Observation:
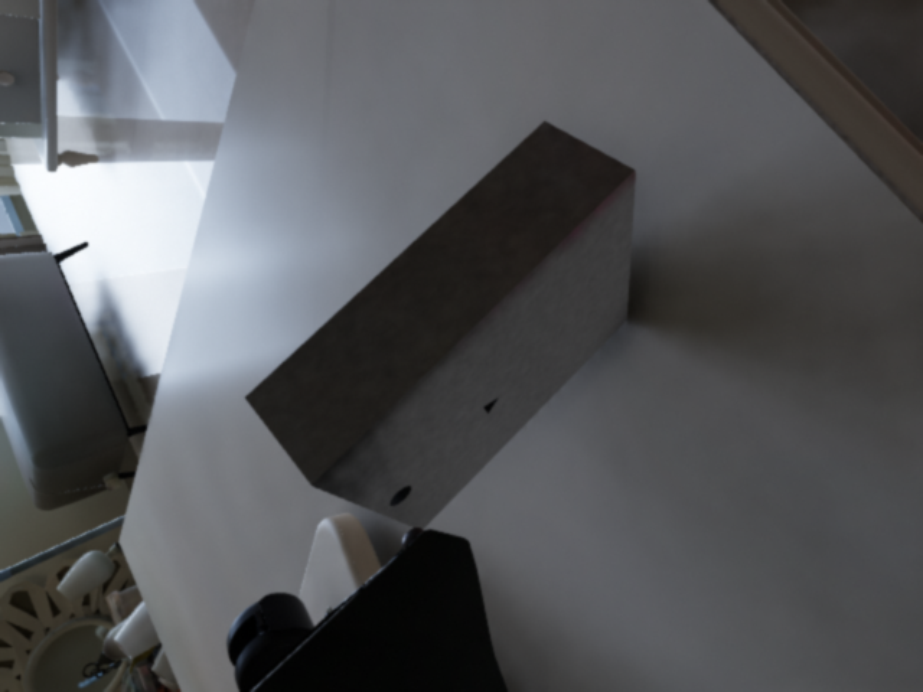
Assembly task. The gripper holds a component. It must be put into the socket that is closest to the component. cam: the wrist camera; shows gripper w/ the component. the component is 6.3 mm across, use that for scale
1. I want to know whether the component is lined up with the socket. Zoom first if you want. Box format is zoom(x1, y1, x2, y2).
zoom(310, 450, 460, 600)
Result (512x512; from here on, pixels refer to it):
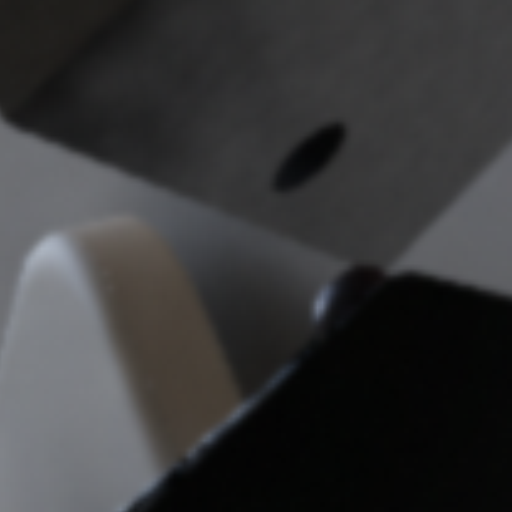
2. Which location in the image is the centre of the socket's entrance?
(309, 157)
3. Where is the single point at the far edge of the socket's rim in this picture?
(319, 170)
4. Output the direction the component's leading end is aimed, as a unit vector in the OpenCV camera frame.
[-0.68, -0.64, 0.34]
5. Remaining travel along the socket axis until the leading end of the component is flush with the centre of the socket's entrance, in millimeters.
9 mm
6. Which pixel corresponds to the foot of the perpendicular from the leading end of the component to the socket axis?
(388, 249)
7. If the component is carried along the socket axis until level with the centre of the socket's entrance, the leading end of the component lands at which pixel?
(256, 190)
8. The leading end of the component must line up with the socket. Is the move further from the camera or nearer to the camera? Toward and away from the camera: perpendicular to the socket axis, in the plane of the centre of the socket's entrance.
Further
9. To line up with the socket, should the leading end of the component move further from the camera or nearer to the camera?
Further
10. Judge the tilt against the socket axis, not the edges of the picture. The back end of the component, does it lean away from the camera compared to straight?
Yes
